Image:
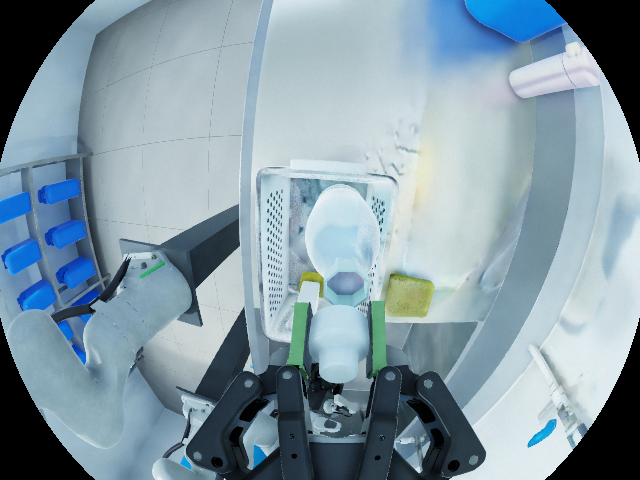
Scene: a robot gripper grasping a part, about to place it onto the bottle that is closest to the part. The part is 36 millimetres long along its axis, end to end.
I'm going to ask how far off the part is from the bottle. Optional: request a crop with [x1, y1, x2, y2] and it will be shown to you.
[260, 200, 450, 390]
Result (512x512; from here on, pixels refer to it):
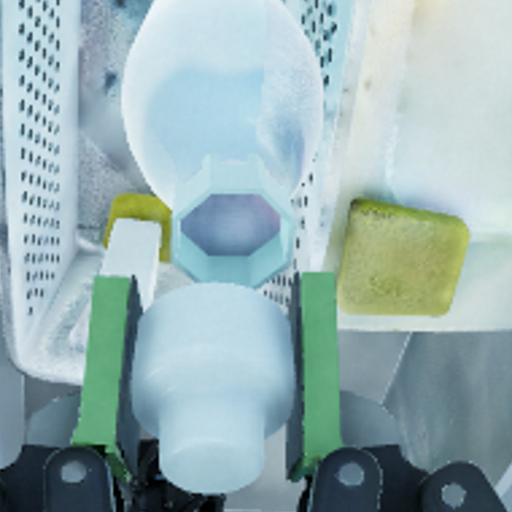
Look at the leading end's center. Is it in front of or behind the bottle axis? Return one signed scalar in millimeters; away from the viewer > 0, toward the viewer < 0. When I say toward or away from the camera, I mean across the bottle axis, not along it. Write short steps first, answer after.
Leading end at (213, 338), bottle at (233, 243)
Gap along the axis ≈ 10.1 mm
Pushed straight on, it lands at (213, 310)
Its miss has a component of 66.5 px away from the viewer
Scale that way ≈ 3.53 px/mm
Offset = 66.5 / 3.53 = 18.8 mm
Answer: +18.8
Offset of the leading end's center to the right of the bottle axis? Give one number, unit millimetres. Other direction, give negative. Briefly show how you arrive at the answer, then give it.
Leading end at (213, 338), bottle at (233, 243)
Gap along the axis ≈ 10.1 mm
Pushed straight on, it lands at (213, 310)
Its miss has a component of 21.6 px to the left
Scale that way ≈ 4.38 px/mm
Offset = 21.6 / 4.38 = 4.9 mm
Answer: -4.9
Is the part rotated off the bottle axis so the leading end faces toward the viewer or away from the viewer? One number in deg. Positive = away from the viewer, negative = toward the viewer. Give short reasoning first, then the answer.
If it were straight, the part would be seen about 41° from end-on
It's seen about 44° from end-on
Its rear end leans 44 - 41 = 3° away from the viewer, so its leading end points toward the viewer
Answer: -3
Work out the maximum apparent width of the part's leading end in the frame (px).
154
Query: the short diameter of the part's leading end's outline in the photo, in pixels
109
